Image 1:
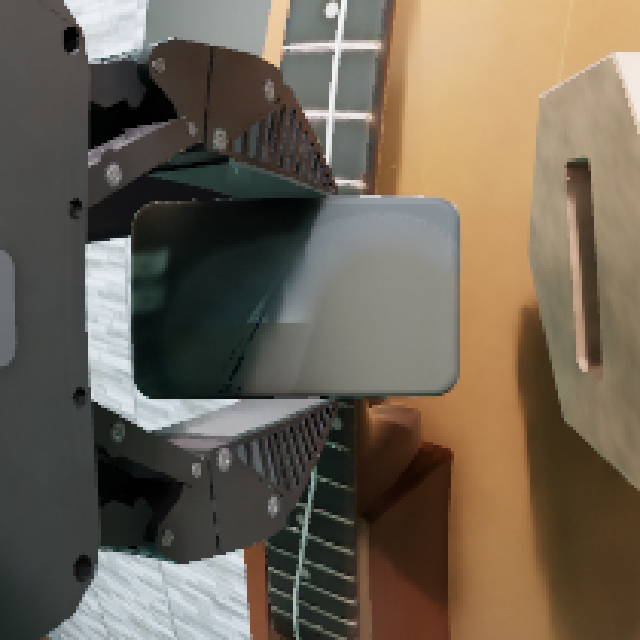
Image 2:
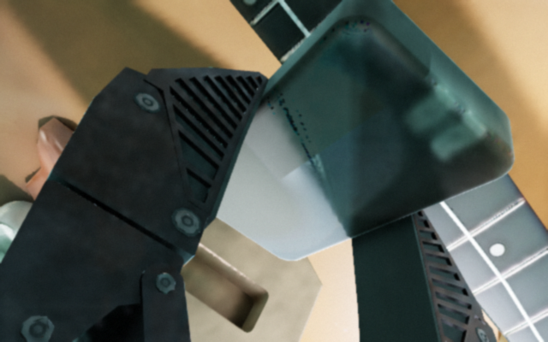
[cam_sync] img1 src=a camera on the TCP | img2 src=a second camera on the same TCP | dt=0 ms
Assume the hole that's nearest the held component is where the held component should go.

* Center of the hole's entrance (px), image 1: [583, 268]
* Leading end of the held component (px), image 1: [458, 297]
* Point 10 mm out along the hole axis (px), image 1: [552, 271]
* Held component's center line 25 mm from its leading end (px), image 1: [379, 297]
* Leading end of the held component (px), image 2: [240, 214]
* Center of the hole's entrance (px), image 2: [206, 275]
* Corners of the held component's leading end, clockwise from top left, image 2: [197, 164], [293, 230], [282, 262], [179, 194]
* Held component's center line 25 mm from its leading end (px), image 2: [271, 193]
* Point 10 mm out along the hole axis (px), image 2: [213, 270]
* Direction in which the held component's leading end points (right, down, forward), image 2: [-0.55, 0.41, 0.73]
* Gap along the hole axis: 36 mm
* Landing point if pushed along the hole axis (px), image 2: [214, 238]
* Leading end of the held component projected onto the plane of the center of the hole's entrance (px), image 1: [566, 284]
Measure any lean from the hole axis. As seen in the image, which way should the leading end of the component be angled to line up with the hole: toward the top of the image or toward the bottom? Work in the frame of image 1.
top
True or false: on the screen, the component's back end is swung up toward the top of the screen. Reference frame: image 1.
True
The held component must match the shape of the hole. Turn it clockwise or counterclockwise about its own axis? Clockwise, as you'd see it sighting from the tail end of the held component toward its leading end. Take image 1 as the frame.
Clockwise
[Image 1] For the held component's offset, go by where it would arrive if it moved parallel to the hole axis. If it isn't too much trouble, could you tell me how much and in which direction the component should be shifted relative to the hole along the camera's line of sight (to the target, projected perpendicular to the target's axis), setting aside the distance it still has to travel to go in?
19 mm toward the camera
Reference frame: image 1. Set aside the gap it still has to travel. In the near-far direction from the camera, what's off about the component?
It's too far from the camera.
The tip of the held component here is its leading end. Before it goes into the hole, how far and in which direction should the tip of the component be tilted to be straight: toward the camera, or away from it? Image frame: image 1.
3° away from the camera
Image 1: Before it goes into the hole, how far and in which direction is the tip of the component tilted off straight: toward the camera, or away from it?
3° toward the camera
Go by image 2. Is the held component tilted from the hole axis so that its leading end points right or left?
Left
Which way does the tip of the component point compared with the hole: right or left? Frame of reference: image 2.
Left
